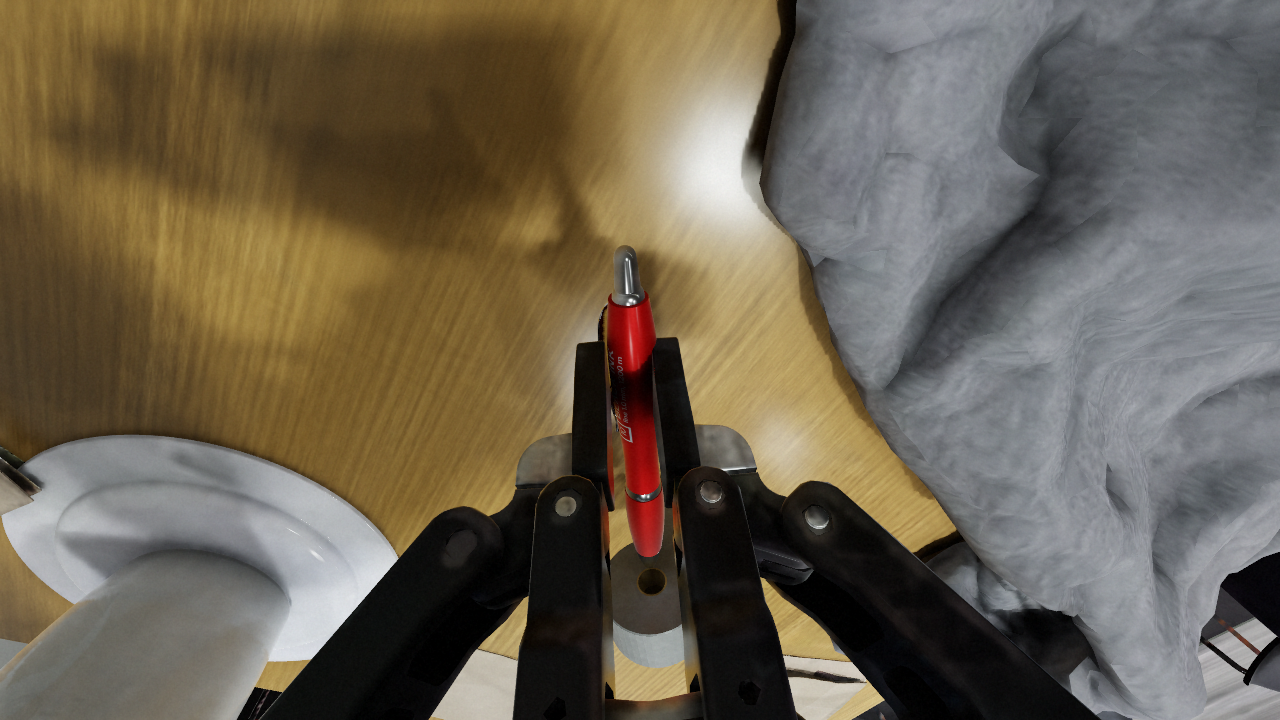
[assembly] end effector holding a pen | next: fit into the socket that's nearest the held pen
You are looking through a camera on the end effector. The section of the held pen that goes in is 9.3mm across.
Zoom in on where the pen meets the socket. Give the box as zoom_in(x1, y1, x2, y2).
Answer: zoom_in(600, 500, 720, 620)
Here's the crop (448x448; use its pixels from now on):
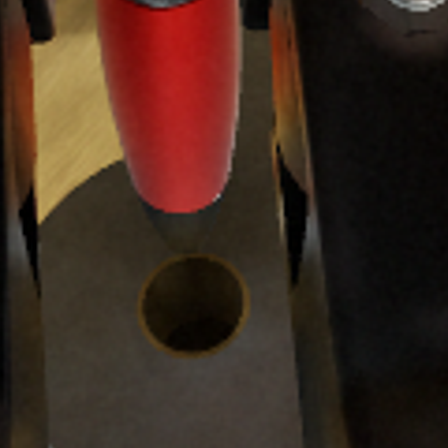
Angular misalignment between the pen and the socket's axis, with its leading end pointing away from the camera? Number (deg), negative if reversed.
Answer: +8
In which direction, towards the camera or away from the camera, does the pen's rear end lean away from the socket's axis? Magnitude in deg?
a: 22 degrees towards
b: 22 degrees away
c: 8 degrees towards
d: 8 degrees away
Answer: c
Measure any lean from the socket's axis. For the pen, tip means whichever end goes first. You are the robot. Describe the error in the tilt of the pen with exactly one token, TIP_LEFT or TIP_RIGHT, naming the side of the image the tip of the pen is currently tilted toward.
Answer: TIP_LEFT
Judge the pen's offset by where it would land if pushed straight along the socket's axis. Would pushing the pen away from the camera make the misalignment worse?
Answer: Yes
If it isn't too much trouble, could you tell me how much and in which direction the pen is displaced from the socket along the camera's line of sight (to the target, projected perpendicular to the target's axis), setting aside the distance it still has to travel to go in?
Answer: 4.7 mm away from the camera
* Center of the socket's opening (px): x=193, y=304
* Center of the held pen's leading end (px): x=185, y=237
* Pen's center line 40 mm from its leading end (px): x=168, y=22
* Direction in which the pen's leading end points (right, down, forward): [0.05, 0.78, 0.62]
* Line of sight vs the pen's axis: 28 degrees
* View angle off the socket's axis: 33 degrees
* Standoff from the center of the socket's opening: 4.6 mm
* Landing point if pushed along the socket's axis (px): x=190, y=263
